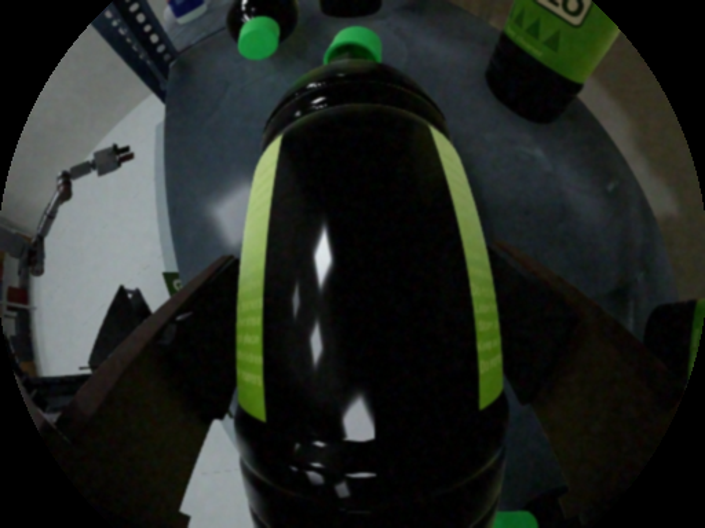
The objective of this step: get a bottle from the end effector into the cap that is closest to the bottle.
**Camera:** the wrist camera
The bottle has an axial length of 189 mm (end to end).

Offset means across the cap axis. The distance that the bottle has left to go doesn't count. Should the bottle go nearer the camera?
Yes

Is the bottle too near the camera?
No

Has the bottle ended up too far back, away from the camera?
Yes

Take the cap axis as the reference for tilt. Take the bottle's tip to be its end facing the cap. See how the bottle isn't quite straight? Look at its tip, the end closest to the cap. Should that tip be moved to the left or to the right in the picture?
Right

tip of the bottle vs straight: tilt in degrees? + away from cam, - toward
+7°
